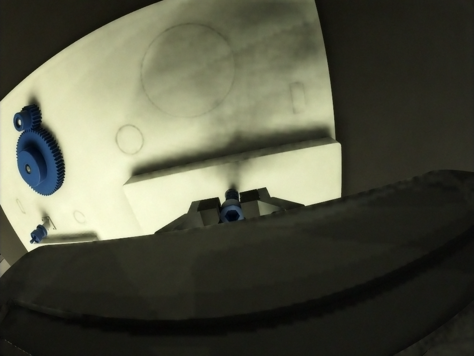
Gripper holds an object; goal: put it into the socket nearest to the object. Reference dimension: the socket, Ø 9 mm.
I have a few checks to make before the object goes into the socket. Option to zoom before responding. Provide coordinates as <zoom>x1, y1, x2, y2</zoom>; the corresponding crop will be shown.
<zoom>170, 150, 270, 250</zoom>
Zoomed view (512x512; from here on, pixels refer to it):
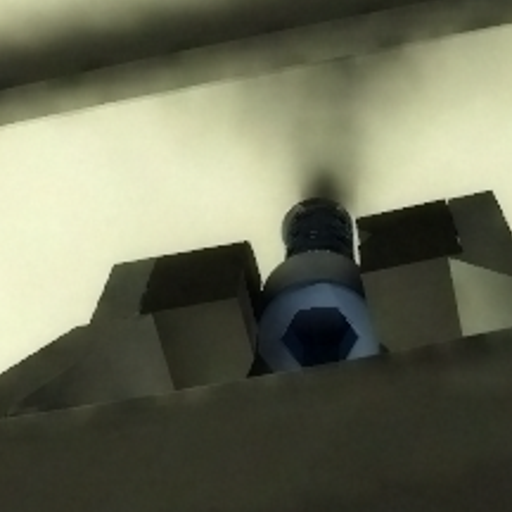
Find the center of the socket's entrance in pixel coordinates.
x=317, y=231
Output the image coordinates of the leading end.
x=319, y=233
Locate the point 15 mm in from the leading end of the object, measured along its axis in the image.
x=318, y=284
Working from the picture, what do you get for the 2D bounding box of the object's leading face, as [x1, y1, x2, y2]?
[287, 202, 353, 263]
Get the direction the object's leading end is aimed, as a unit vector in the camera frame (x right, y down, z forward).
[-0.01, -0.30, 0.95]
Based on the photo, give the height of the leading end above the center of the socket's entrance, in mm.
3.6
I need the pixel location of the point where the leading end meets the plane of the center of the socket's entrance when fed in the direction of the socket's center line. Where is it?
x=320, y=219
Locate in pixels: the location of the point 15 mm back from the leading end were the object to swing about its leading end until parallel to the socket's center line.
x=318, y=299
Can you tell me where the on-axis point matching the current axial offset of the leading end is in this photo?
x=317, y=245
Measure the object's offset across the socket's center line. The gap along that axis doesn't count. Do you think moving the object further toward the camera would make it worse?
Yes
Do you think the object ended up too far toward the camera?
Yes
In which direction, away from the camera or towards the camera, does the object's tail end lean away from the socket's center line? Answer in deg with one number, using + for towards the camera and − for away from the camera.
7
